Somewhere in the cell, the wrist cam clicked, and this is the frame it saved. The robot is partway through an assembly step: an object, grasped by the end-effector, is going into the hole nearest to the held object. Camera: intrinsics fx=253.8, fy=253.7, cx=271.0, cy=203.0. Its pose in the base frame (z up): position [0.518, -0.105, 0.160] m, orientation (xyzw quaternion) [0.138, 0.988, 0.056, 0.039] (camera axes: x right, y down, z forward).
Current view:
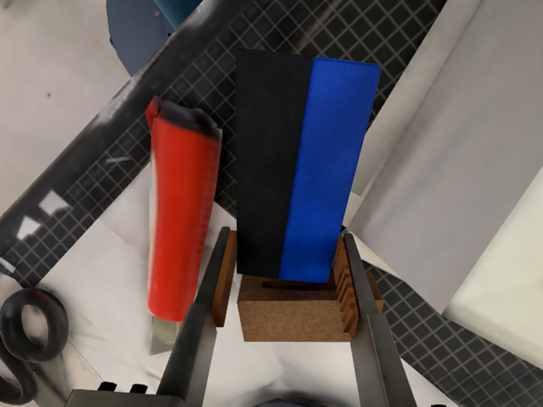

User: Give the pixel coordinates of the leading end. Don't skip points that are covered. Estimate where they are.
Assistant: [280, 277]
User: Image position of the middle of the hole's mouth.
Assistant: [308, 285]
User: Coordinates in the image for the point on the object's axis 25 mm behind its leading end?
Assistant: [286, 238]
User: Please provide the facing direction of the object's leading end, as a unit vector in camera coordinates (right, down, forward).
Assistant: [-0.09, 0.87, 0.49]
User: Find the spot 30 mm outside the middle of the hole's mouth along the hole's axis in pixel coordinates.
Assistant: [308, 238]
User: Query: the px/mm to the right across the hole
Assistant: 2.0
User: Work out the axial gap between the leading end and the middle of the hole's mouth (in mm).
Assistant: 5 mm
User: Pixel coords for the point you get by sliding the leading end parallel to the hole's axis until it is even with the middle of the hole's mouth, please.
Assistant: [281, 284]
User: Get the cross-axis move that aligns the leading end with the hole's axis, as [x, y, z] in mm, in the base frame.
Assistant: [-13.2, 3.7, 1.3]
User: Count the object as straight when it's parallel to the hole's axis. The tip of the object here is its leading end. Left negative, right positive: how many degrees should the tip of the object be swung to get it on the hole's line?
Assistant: 9°
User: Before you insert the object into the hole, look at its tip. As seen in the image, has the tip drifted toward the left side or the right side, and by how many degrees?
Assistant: The left side, 9 degrees
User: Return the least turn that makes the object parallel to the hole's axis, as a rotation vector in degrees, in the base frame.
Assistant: [1, 3, 8]
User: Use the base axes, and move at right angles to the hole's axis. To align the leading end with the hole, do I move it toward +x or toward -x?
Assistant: -x
